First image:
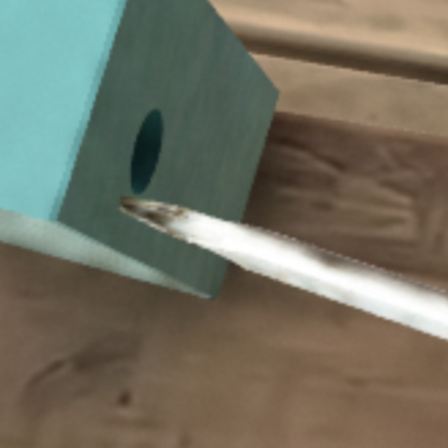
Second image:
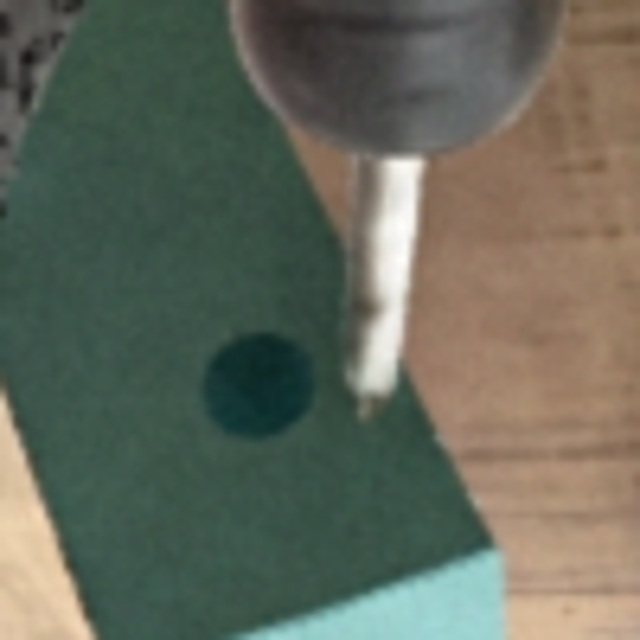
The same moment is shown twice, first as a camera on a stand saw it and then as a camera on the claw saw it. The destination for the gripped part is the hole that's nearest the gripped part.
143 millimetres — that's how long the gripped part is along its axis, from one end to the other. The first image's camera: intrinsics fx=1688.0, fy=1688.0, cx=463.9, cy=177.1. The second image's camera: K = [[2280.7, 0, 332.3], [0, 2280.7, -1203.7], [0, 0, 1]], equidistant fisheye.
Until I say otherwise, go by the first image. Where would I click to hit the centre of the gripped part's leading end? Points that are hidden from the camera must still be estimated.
(119, 202)
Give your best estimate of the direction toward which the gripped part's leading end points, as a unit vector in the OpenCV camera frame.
[-0.93, -0.31, 0.18]
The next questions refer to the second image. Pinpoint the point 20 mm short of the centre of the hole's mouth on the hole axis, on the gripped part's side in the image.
(234, 264)
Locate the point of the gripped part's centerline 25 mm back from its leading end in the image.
(380, 270)
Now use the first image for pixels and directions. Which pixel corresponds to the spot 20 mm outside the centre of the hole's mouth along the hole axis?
(326, 200)
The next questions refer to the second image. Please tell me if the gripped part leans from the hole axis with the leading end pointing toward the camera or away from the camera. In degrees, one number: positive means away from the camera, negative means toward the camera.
2
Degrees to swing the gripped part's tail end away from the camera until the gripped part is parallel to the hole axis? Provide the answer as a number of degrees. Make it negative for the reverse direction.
2
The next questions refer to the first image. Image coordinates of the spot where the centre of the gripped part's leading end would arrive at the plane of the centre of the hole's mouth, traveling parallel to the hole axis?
(112, 200)
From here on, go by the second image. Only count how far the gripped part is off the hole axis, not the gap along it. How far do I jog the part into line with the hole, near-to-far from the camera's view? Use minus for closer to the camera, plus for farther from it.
+4.7 mm
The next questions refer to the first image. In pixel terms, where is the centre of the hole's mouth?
(146, 152)
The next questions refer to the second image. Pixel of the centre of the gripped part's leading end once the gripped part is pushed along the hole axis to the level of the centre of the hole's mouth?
(367, 420)
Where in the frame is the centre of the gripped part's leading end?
(366, 415)
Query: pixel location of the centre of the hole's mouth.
(259, 385)
